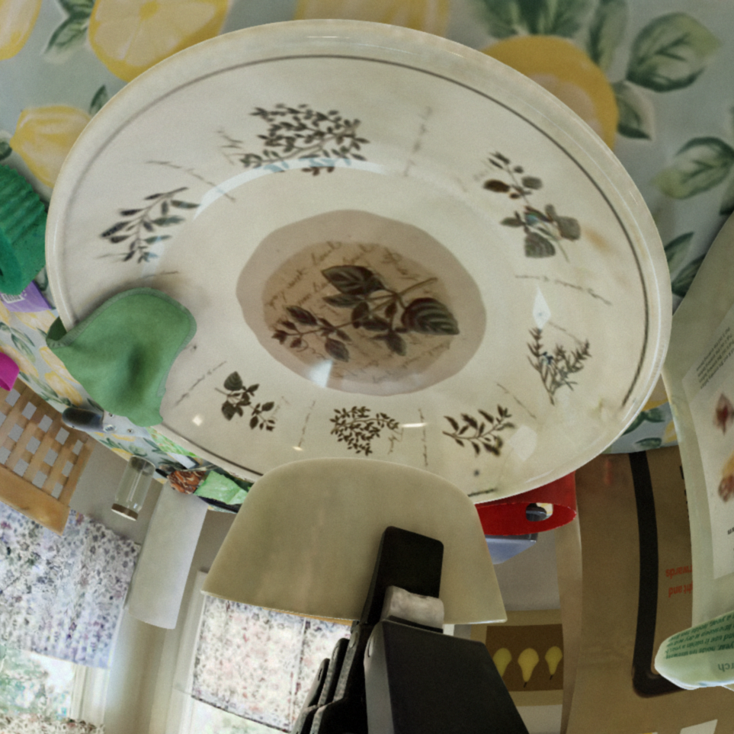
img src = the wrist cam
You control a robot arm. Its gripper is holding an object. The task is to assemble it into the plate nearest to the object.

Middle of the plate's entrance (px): (322,403)
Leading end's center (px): (363,496)
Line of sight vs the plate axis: 59°
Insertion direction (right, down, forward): [0.14, -0.81, 0.56]
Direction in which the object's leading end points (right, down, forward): [0.08, -0.81, 0.58]
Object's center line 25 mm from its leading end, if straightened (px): (356,540)
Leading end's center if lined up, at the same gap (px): (307,466)
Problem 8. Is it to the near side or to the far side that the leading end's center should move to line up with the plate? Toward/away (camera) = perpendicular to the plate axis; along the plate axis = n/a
Near side
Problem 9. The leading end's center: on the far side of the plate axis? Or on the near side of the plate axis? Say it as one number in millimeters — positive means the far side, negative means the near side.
+27
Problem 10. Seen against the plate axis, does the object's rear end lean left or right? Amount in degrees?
Right, 3°
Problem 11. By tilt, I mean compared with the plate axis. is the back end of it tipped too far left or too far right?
right
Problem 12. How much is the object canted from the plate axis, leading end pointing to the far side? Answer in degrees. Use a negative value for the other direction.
+1
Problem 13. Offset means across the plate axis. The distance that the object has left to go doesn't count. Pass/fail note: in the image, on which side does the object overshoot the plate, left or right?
Right
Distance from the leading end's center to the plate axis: 41 mm
